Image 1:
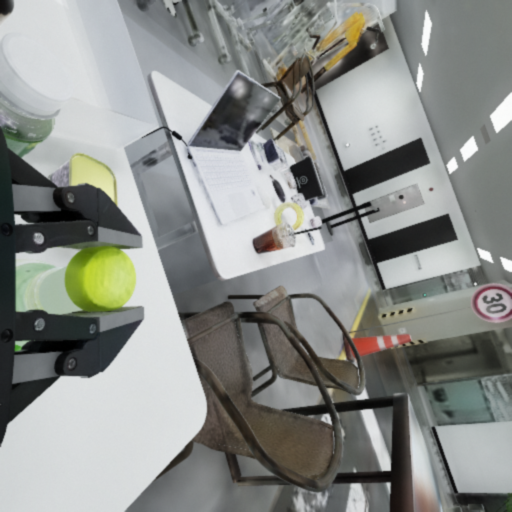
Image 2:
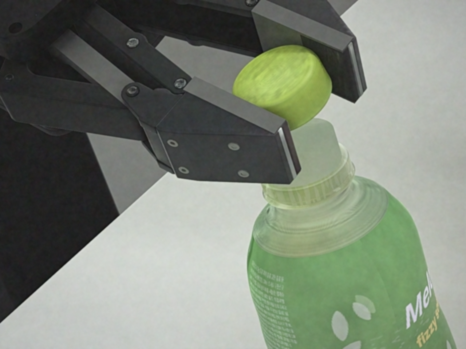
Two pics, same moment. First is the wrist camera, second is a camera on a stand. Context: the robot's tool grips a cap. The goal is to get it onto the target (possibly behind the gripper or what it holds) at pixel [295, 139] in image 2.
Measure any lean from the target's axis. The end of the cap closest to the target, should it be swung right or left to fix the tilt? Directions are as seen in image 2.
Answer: It should be swung left.
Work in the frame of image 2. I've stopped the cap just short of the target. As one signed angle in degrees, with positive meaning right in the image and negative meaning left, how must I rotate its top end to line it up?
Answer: 9°
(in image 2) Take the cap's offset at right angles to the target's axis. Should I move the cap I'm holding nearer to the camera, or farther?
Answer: I should move it nearer.
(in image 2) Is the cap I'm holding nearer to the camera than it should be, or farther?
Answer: It's farther than it should be.
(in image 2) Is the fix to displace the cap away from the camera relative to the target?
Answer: No
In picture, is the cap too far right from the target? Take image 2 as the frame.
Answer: Yes
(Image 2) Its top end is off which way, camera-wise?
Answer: Toward the camera.
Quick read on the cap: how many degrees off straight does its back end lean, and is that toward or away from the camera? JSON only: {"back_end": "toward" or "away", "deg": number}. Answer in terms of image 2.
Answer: {"back_end": "toward", "deg": 9}
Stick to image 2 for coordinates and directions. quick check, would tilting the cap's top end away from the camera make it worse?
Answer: no
